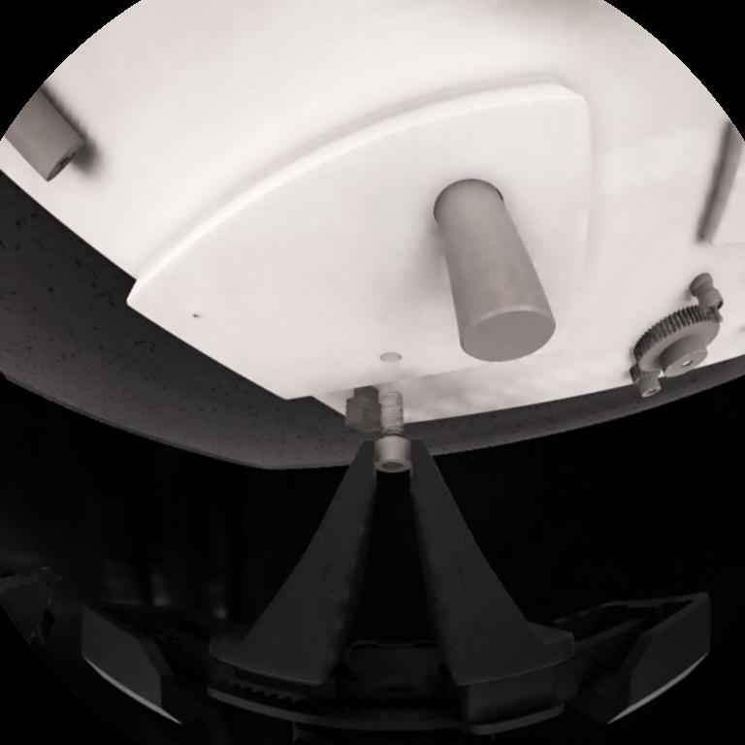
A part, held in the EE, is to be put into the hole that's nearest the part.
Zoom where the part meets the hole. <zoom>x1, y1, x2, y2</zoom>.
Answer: <zoom>250, 290, 460, 500</zoom>
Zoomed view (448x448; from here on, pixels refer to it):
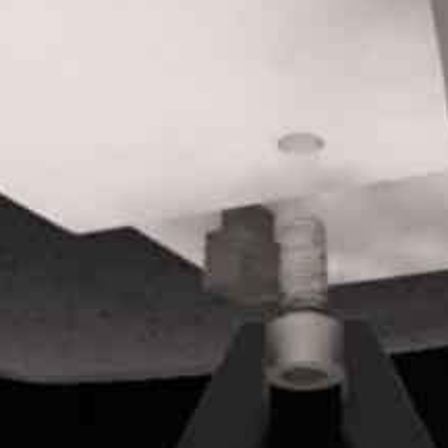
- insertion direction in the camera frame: [0.02, -0.90, 0.44]
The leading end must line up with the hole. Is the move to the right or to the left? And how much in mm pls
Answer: left, 0.2 mm
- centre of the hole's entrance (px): (300, 145)
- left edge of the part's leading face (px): (279, 228)
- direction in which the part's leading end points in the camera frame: [0.02, -0.77, 0.64]
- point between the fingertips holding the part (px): (312, 325)
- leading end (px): (302, 227)
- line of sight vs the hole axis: 61°
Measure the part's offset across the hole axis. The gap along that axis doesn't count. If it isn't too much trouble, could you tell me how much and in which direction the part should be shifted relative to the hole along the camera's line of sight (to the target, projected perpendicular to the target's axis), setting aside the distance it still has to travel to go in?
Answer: 2.2 mm away from the camera
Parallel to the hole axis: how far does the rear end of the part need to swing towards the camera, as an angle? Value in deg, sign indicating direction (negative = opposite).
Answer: -13
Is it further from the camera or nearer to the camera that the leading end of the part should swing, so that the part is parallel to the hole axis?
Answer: nearer
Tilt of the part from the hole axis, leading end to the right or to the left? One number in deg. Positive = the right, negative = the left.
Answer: 0
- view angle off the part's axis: 55°
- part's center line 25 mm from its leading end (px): (304, 357)
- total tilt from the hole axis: 13°
